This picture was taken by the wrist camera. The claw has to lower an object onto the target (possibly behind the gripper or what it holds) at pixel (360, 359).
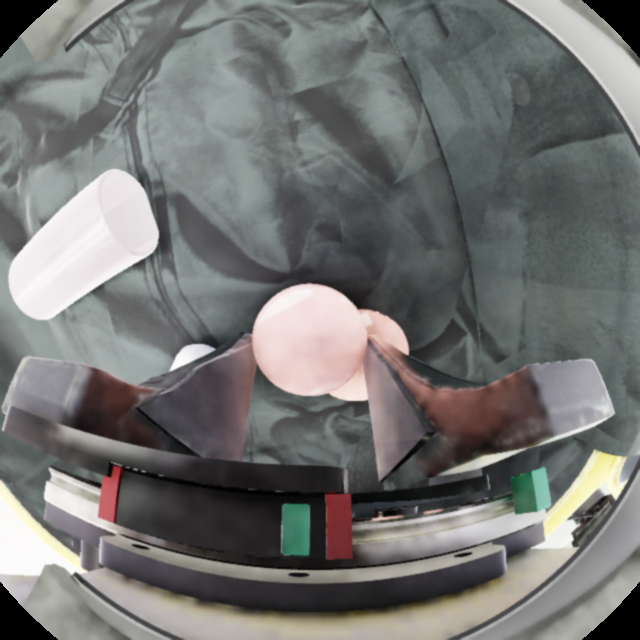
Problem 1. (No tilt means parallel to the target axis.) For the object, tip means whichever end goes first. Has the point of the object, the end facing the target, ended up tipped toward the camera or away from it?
Away from it
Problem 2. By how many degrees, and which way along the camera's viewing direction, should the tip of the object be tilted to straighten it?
6.3° toward the camera
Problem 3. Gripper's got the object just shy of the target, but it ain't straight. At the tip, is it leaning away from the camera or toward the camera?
Away
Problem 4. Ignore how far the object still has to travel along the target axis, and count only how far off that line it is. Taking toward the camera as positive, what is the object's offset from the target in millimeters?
21.2 mm
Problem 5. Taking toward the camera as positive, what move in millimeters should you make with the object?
-21.2 mm
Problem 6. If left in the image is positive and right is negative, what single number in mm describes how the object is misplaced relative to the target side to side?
+24.5 mm
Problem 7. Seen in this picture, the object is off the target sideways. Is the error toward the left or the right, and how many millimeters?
Toward the left, 24.5 mm
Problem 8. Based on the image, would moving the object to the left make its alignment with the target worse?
Yes
